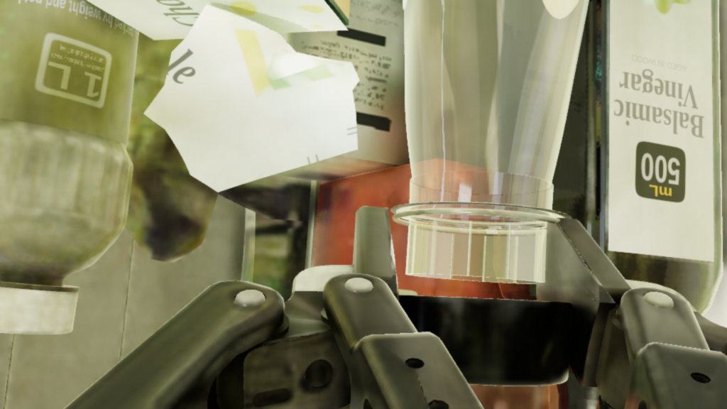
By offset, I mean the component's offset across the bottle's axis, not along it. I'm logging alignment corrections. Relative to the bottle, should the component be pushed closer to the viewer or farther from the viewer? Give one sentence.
It should be pushed farther from the viewer.

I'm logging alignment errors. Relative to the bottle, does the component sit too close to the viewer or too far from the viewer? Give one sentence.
It sits too close to the viewer.

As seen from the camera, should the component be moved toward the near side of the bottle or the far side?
far
